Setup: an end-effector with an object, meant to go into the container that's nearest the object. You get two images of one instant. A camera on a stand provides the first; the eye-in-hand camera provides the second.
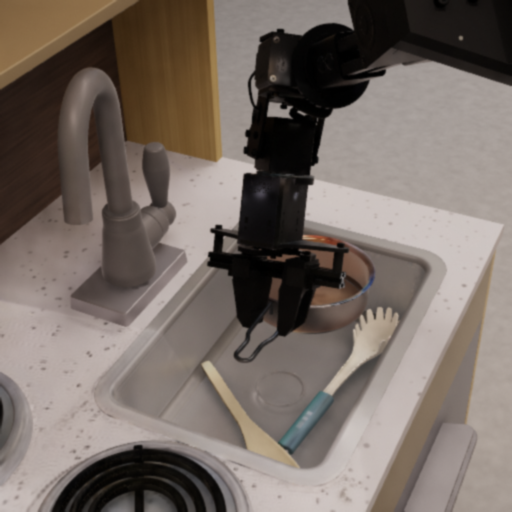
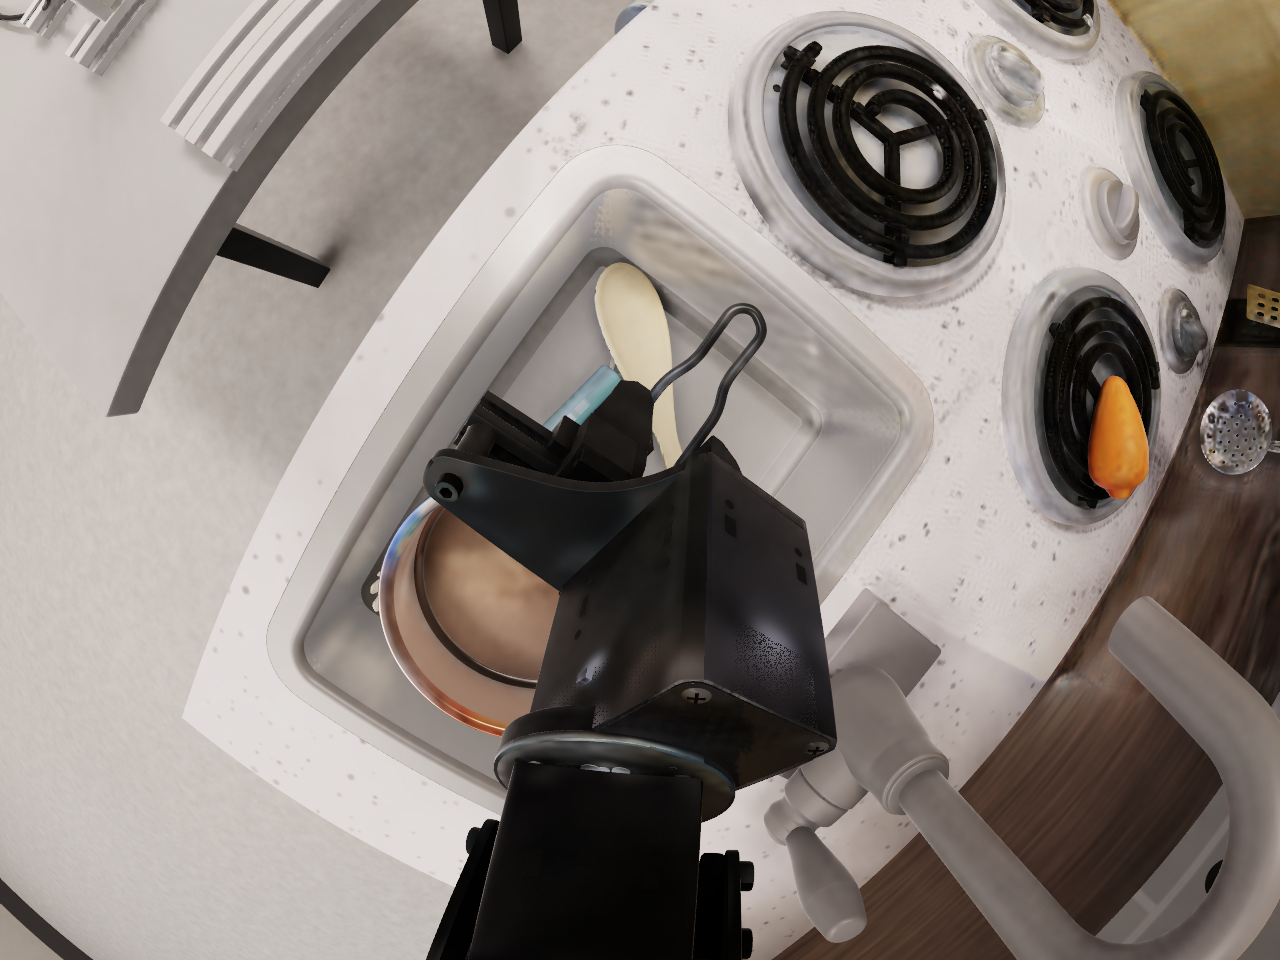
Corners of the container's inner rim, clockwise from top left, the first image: (257, 215), (434, 261), (317, 476), (102, 396)
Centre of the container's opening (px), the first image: (282, 323)
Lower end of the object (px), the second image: (536, 582)
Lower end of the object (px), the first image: (307, 301)

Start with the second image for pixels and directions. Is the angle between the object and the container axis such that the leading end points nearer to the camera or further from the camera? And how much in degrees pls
Nearer, 5°
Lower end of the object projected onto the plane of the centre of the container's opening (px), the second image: (538, 570)
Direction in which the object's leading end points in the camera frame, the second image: [-0.09, -0.26, 0.96]

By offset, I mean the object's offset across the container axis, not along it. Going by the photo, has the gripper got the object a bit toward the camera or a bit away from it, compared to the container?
A bit away from the camera, 8 mm.
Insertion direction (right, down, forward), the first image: [0.03, 0.80, 0.60]
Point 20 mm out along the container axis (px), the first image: (281, 303)
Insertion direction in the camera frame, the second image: [-0.12, -0.18, 0.98]

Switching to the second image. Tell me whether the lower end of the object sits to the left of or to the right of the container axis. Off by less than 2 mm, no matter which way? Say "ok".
Left

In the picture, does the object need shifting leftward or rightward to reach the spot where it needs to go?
It needs shifting rightward.
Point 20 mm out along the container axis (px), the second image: (597, 569)
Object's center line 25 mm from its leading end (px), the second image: (530, 615)
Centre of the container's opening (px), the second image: (594, 552)
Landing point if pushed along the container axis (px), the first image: (307, 313)

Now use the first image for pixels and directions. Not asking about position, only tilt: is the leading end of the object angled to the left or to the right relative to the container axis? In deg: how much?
0°

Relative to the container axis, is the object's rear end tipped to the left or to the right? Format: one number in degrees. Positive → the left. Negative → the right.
0
